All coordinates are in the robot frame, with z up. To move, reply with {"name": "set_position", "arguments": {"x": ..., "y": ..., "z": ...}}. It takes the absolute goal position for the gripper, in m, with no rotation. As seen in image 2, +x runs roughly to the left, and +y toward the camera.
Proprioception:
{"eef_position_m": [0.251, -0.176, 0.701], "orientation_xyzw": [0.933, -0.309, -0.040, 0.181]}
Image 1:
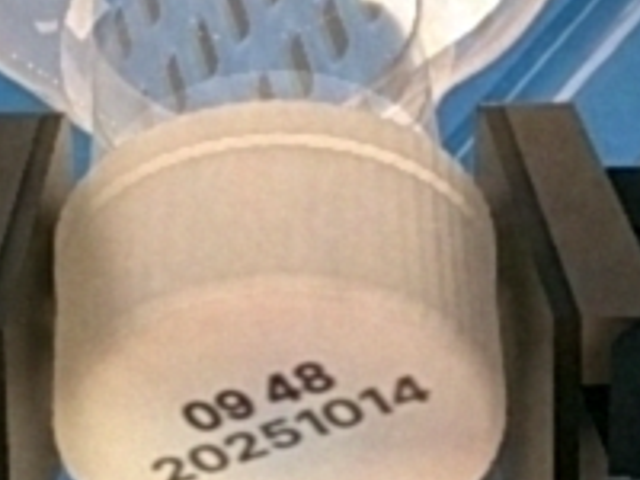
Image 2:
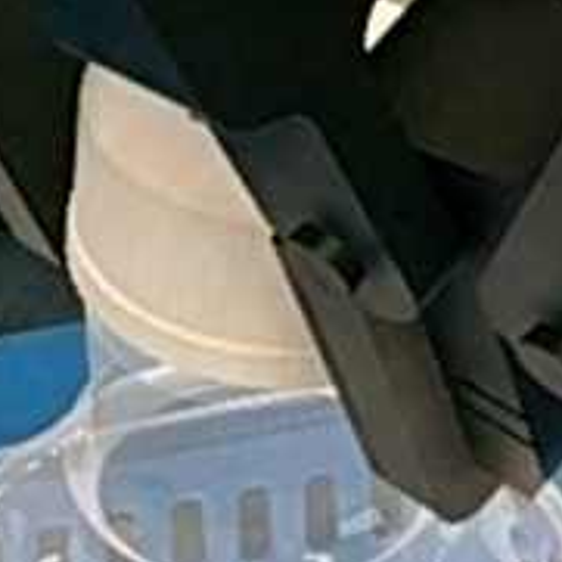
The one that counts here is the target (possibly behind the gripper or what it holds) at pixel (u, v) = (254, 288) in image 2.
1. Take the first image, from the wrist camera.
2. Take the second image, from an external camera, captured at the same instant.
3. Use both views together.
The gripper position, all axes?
[0.251, -0.176, 0.701]
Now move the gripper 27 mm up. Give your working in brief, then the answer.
Now at [0.251, -0.176, 0.701]
Move by [0.000, 0.000, 0.027]
x: 0.251 + 0.000 = 0.251
y: -0.176 + 0.000 = -0.176
z: 0.701 + 0.027 = 0.728
So: {"name": "set_position", "arguments": {"x": 0.251, "y": -0.176, "z": 0.728}}
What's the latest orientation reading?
[0.933, -0.309, -0.040, 0.181]
